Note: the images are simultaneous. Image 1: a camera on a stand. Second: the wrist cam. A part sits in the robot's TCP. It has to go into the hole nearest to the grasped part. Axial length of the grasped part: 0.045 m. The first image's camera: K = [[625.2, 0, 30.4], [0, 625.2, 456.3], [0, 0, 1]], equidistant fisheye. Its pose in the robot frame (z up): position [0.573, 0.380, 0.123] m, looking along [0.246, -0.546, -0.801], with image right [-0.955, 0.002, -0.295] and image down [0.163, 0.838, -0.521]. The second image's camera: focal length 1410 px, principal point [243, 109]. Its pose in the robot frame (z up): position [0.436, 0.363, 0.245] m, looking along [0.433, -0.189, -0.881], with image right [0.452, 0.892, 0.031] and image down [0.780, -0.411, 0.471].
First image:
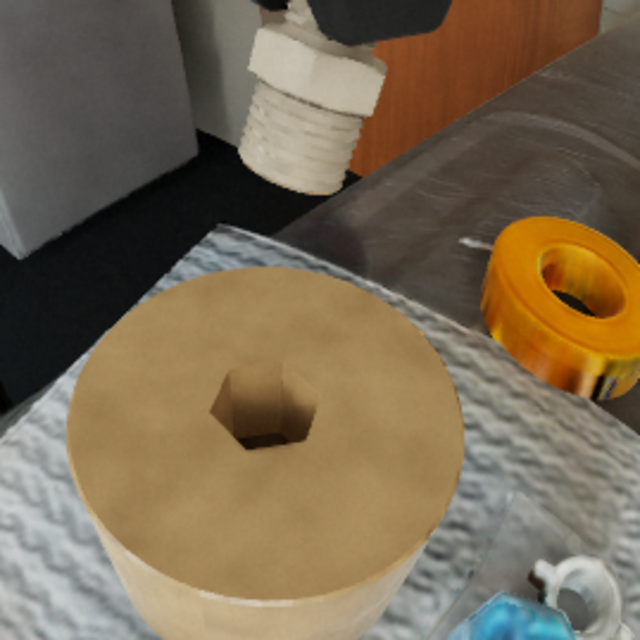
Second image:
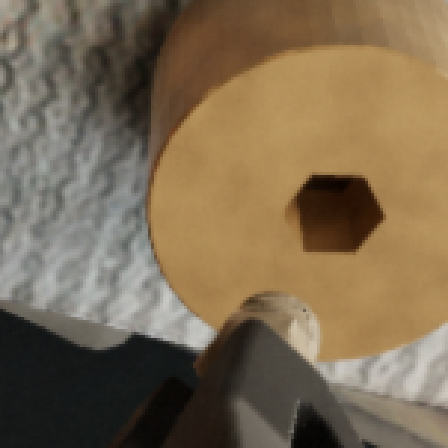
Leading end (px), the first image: [289, 170]
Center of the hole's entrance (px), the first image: [266, 403]
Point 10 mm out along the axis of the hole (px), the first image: [266, 360]
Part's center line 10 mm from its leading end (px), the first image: [311, 97]
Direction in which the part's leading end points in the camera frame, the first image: [-0.07, 0.63, 0.78]
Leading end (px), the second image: [276, 333]
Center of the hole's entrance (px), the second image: [333, 214]
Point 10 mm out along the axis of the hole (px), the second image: [338, 247]
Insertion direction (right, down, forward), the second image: [-0.03, -0.47, 0.88]
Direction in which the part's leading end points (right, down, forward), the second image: [0.22, -0.20, 0.95]
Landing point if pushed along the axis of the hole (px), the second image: [266, 209]
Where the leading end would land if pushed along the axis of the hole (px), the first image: [289, 350]
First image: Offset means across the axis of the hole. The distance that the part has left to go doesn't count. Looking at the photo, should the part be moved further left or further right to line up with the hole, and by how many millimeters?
Further left, 3.5 mm
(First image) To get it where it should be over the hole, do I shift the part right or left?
left
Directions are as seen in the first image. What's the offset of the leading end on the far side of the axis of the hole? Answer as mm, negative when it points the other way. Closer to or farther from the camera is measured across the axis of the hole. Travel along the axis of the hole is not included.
10.8
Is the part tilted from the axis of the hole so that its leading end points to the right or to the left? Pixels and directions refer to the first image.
Left
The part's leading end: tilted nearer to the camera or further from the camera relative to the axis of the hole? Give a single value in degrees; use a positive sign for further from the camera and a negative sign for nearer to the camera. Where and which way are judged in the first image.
-12
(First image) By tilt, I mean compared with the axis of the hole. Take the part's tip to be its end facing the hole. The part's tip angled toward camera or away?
toward
